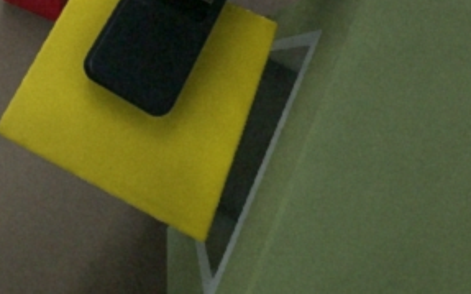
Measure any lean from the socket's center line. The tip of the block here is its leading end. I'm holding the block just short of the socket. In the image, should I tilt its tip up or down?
Down
